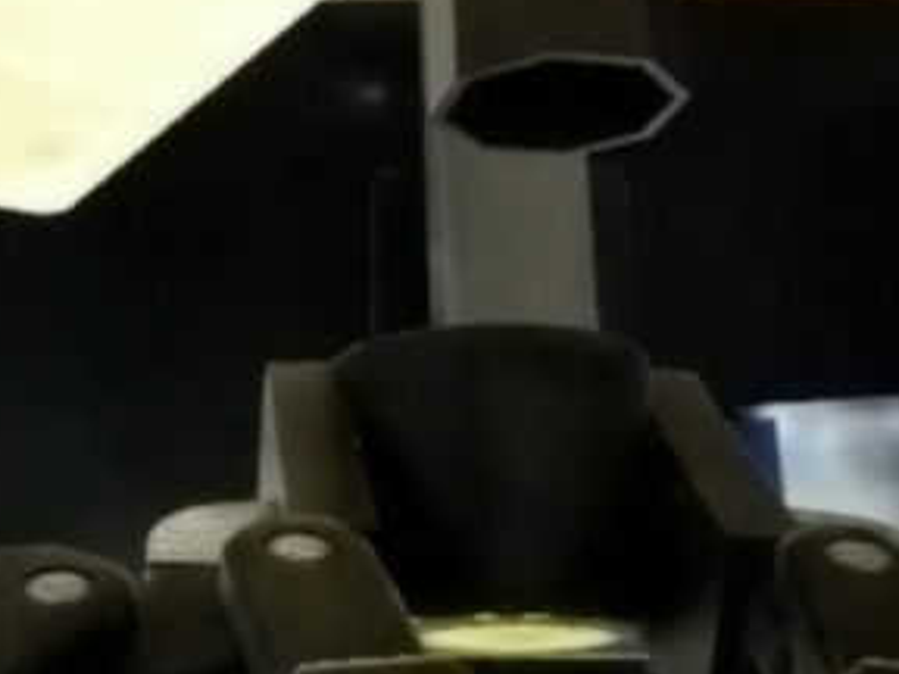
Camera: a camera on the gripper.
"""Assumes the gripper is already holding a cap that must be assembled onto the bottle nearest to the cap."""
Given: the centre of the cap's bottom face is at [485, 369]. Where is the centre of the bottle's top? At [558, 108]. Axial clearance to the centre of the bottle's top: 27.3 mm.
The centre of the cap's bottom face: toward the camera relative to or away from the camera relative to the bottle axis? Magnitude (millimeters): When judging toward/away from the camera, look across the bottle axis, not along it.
away, 1.4 mm
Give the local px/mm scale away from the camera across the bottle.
4.0
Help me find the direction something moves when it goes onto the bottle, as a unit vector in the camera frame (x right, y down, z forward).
[0.01, -0.95, 0.31]
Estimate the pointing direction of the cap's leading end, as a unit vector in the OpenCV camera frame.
[0.01, -0.95, 0.31]
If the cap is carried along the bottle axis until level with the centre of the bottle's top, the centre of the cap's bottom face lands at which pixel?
[474, 119]
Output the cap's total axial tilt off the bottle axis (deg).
0 degrees
